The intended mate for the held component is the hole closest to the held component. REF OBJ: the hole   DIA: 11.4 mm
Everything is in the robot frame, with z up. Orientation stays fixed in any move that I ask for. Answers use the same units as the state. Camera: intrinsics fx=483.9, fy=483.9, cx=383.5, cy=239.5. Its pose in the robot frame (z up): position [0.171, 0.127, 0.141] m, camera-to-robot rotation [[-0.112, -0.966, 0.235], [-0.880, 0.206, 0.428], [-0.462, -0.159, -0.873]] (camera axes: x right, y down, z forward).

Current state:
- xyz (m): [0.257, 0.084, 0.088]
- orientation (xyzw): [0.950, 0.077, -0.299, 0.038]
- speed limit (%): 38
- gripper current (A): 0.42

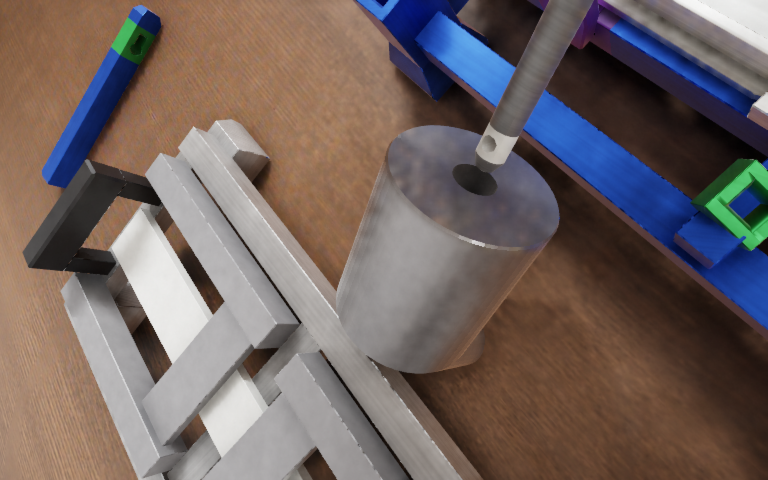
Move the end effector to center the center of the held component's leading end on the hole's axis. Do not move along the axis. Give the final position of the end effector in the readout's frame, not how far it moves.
[0.258, 0.084, 0.088]
